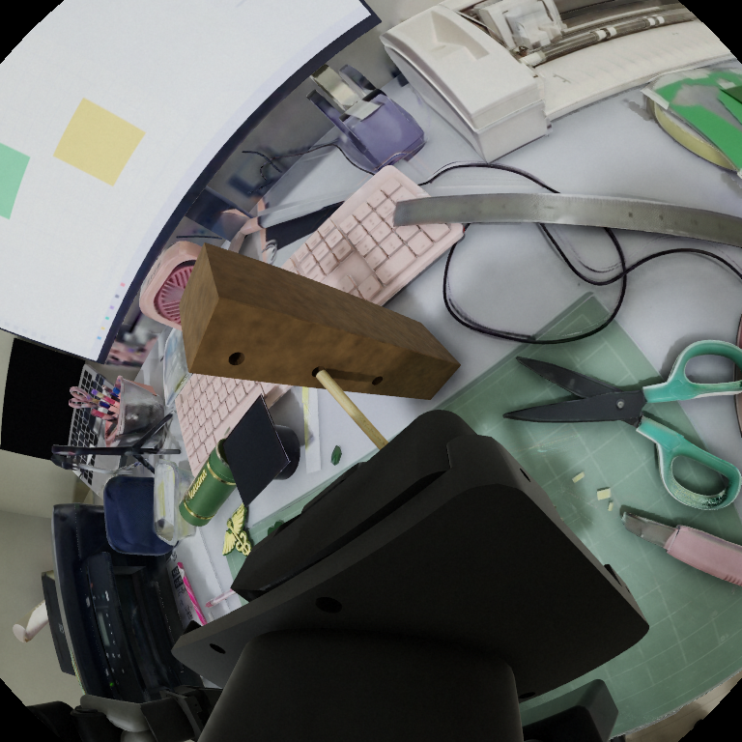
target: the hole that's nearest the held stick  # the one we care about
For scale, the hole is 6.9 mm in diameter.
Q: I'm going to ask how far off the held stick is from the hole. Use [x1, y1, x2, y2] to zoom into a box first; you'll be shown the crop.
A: [270, 340, 370, 440]
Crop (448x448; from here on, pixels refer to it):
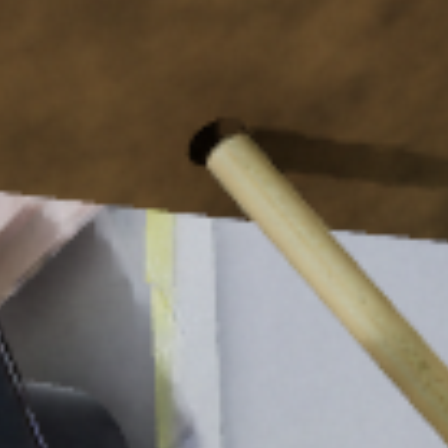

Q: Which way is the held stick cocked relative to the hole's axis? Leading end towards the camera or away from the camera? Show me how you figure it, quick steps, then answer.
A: If it were straight, the held stick would be seen about 52° from end-on
It's seen about 74° from end-on
Its rear end leans 74 - 52 = 22° away from the camera, so its leading end points towards the camera
Answer: Towards

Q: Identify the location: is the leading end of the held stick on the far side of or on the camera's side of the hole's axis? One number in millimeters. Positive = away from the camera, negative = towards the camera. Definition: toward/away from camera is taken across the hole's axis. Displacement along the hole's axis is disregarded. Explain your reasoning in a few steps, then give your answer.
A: Leading end at (223, 146), hole at (218, 142)
Gap along the axis ≈ 0.9 mm
Pushed straight in, it lands at (220, 140)
Its miss has a component of 0.1 px towards the camera
Scale that way ≈ 5.94 px/mm
Offset = 0.1 / 5.94 = 0.0 mm
Answer: 0.0

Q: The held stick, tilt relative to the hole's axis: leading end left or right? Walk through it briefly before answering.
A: Leading end at (223, 146)
30 mm back along its center line: (410, 363)
If it were straight, that would be at (351, 363)
The difference has a component of 52.5 px right
At about 10.19 px/mm, that's 52.5 / 10.19 = 5.2 mm
Its rear end leans asin(5.2 / 30) = 10° that way, so its leading end points left
Answer: Left
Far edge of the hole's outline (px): (228, 160)
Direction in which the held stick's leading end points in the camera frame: [-0.66, -0.73, 0.18]
